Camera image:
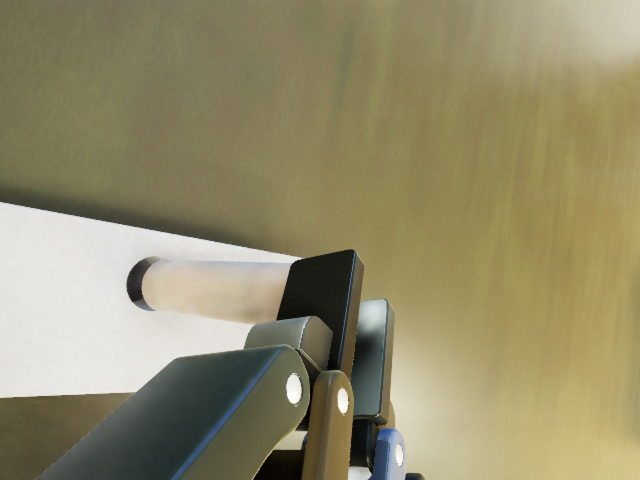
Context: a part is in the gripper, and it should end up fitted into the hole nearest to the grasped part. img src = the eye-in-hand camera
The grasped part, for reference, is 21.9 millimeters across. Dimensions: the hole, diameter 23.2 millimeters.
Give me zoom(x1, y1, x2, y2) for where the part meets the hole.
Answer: zoom(90, 150, 340, 400)
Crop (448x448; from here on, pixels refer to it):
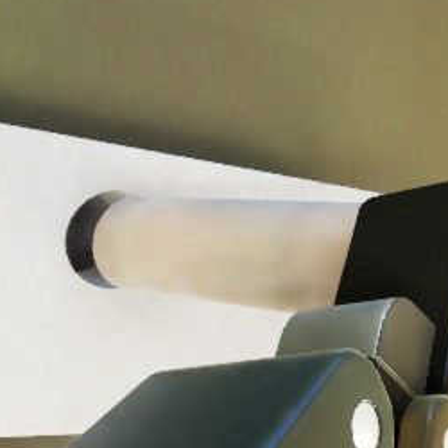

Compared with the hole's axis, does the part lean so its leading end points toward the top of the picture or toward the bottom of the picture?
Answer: Down

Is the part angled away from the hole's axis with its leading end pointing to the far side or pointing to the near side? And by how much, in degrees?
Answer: Near side, 13.3°

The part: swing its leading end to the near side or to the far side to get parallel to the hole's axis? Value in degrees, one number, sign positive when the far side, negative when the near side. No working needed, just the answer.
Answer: 13.3

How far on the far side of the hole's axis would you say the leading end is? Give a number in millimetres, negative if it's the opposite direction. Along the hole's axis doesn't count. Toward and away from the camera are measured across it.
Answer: 3.3

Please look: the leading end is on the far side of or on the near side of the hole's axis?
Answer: Far side

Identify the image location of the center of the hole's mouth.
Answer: (116, 239)

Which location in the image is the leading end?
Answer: (134, 242)

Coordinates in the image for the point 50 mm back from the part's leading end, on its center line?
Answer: (285, 255)

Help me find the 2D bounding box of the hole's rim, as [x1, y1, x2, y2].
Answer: [65, 190, 163, 288]

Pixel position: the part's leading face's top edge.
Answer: (144, 197)

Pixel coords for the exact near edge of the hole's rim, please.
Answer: (66, 229)

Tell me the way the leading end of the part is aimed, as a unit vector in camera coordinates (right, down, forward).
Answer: [-0.80, 0.01, 0.59]

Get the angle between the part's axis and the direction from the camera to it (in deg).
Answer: 34.8°

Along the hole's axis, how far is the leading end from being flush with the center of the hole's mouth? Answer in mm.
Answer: 3.0 mm

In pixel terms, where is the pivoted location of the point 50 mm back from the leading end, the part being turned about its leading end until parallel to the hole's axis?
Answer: (233, 263)

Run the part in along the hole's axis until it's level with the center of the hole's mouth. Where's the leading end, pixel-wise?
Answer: (129, 241)
